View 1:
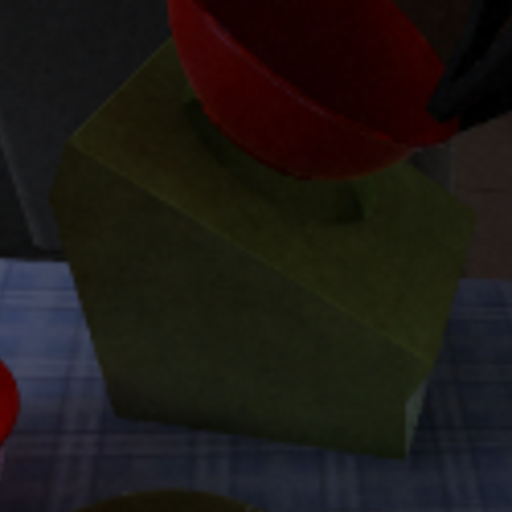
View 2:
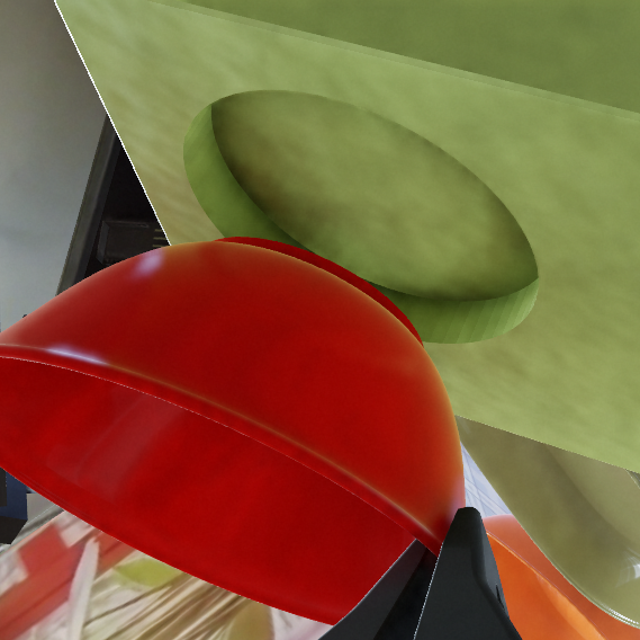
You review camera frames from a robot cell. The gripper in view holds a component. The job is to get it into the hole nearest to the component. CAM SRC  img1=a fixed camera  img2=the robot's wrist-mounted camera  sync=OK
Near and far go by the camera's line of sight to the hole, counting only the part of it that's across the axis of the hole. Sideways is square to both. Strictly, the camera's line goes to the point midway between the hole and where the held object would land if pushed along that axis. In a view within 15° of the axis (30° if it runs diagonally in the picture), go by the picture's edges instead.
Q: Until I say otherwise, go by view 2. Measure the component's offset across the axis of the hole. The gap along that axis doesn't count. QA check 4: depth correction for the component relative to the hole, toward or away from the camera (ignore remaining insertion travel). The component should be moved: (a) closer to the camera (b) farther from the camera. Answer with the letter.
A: a

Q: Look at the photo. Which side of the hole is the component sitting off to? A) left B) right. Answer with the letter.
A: A

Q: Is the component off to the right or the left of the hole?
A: It's off to the left.
